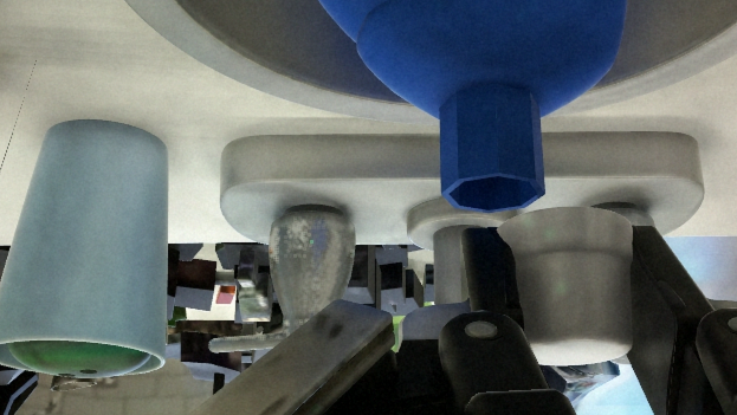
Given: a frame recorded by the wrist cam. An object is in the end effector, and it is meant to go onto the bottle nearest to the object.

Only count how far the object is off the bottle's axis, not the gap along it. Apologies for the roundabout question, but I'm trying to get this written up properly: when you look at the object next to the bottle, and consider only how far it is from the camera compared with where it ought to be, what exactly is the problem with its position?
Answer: It's too close to the camera

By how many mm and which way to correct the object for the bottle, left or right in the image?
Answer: 12.7 mm left

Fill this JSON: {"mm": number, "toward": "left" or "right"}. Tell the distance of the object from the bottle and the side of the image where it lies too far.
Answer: {"mm": 12.7, "toward": "right"}
